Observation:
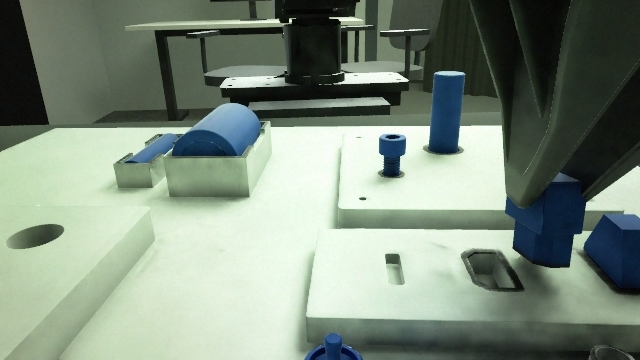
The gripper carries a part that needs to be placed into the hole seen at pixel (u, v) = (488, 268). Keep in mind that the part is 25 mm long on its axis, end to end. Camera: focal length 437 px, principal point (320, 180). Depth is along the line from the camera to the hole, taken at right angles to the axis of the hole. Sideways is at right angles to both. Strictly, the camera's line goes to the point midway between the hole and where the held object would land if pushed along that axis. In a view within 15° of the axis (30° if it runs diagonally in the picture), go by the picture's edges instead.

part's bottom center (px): (536, 255)
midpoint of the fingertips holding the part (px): (542, 202)
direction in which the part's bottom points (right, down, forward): [0.00, 0.98, 0.22]
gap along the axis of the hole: 4.8 mm
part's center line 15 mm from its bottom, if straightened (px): (545, 210)
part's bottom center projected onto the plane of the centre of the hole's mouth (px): (534, 268)
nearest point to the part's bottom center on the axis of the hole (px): (490, 255)

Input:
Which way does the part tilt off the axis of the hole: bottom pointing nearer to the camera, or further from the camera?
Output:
nearer

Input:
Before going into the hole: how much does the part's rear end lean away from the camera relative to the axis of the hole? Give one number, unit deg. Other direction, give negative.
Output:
9

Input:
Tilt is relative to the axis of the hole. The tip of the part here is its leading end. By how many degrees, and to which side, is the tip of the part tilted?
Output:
3° to the right

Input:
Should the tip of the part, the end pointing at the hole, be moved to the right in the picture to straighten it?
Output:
No
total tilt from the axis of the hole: 10°
